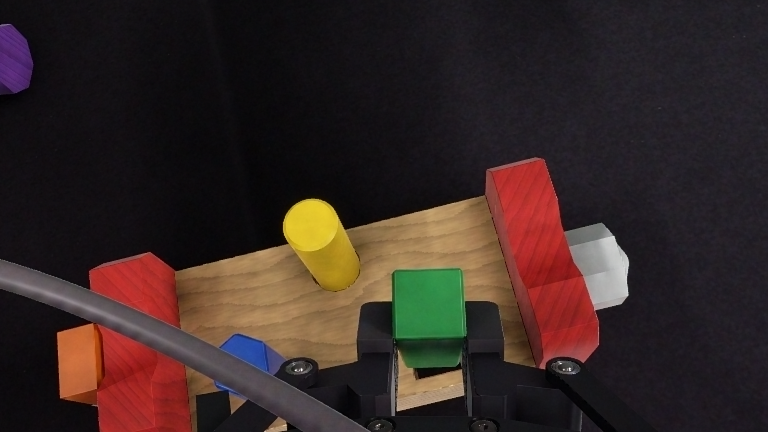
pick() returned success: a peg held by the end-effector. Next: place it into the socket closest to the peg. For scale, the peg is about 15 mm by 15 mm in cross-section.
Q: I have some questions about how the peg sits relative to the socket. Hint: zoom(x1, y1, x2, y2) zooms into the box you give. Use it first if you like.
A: zoom(360, 230, 550, 420)
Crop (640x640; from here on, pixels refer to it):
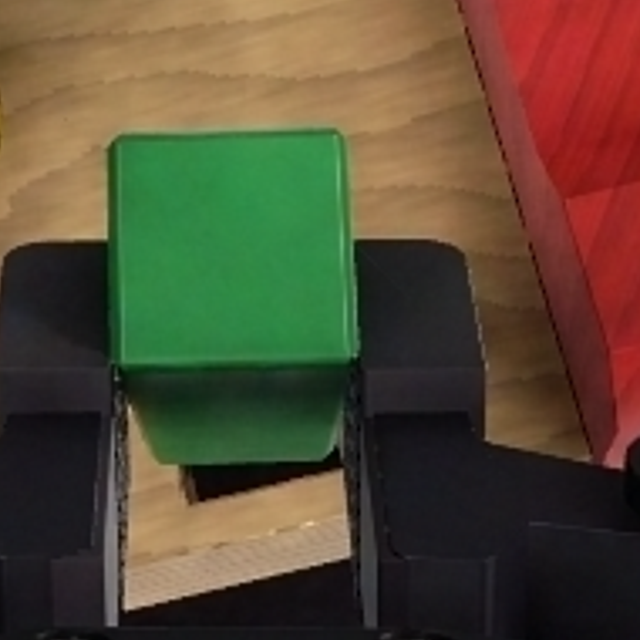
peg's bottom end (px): (238, 371)
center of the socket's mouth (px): (249, 402)
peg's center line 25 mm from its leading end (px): (234, 322)
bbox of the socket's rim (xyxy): [148, 301, 353, 505]
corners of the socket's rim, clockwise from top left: (148, 341), (310, 301), (353, 465), (186, 505)
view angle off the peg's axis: 8 degrees
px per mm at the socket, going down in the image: 10.9
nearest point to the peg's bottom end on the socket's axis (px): (234, 346)
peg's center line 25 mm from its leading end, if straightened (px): (219, 304)
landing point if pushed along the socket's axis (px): (253, 424)

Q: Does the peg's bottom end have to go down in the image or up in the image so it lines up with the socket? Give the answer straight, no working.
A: up

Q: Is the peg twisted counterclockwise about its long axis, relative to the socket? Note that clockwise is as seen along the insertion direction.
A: no

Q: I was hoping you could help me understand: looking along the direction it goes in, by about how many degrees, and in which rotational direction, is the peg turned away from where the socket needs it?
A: 12° clockwise

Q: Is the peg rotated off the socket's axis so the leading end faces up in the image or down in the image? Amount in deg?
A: 3 degrees up

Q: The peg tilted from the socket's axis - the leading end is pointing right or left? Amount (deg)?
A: 3 degrees left

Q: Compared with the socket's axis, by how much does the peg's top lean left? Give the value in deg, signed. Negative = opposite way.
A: -3
